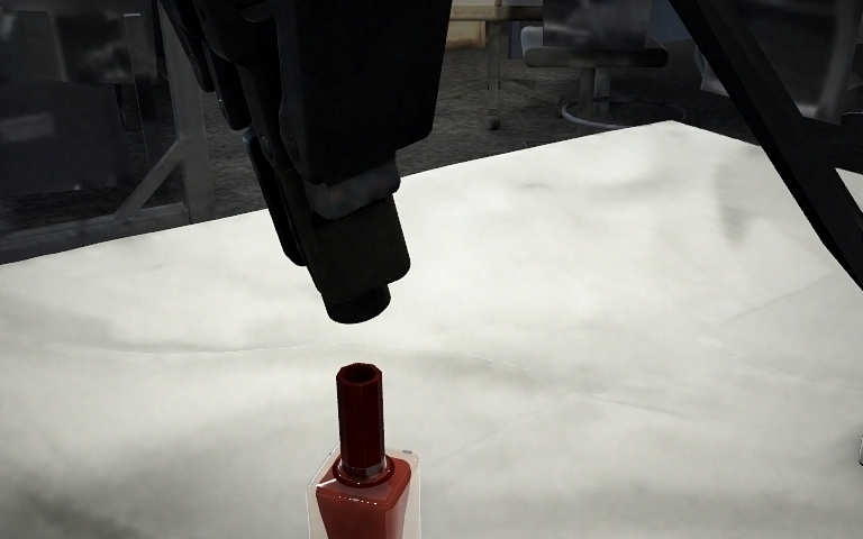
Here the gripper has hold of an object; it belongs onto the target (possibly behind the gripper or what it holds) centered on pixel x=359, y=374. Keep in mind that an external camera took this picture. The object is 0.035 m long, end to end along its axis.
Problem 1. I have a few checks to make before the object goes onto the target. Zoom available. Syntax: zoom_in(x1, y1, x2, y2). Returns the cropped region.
zoom_in(250, 250, 490, 490)
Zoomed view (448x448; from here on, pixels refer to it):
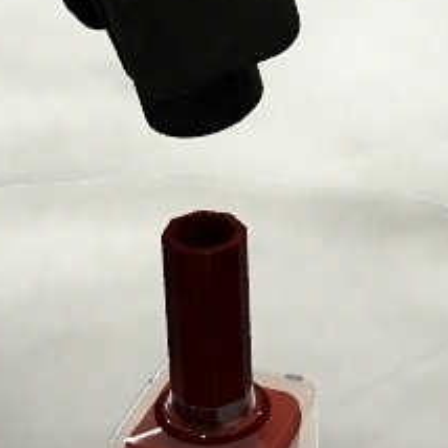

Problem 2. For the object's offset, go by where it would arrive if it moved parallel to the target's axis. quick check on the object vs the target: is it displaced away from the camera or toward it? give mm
toward the camera, 8.2 mm

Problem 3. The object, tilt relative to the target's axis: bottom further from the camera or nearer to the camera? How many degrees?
Further, 7 degrees

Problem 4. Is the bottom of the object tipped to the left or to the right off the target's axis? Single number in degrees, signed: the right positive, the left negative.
+12

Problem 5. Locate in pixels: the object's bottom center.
(204, 101)

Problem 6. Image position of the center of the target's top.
(204, 231)

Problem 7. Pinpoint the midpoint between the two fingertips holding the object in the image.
(180, 29)

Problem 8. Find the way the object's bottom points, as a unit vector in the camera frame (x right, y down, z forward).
[0.20, 0.82, 0.53]

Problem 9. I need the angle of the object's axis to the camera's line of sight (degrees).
57 degrees

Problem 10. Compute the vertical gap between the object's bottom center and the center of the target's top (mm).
25.6 mm

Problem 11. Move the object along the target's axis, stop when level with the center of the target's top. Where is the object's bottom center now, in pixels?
(212, 260)
